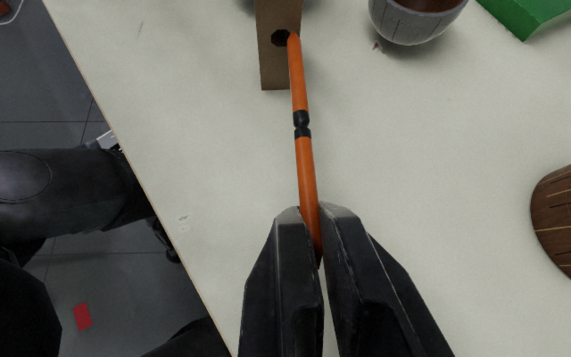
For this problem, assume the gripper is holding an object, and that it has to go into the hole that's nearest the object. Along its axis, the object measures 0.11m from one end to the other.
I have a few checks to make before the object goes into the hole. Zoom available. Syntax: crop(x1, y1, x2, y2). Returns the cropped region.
crop(240, 0, 360, 120)
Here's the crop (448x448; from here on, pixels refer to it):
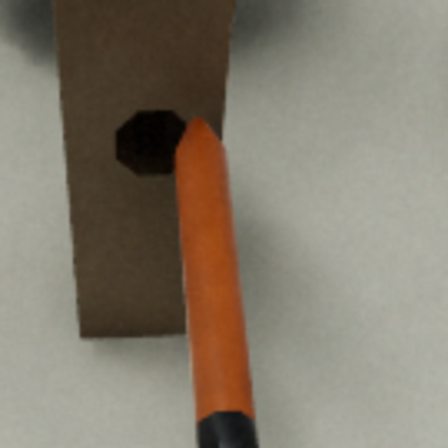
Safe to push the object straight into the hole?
Not yet. Swing the object's tail end 4° farther from the camera, pivoting on its leading end. Move the object 0.6 cm left and 0.4 cm farther from the camera. Then guide it straight in.
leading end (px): [197, 126]
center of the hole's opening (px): [154, 144]
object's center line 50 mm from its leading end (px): [226, 440]
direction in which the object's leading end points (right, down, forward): [-0.05, -0.90, 0.43]
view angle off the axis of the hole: 43°
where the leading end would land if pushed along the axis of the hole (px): [195, 111]
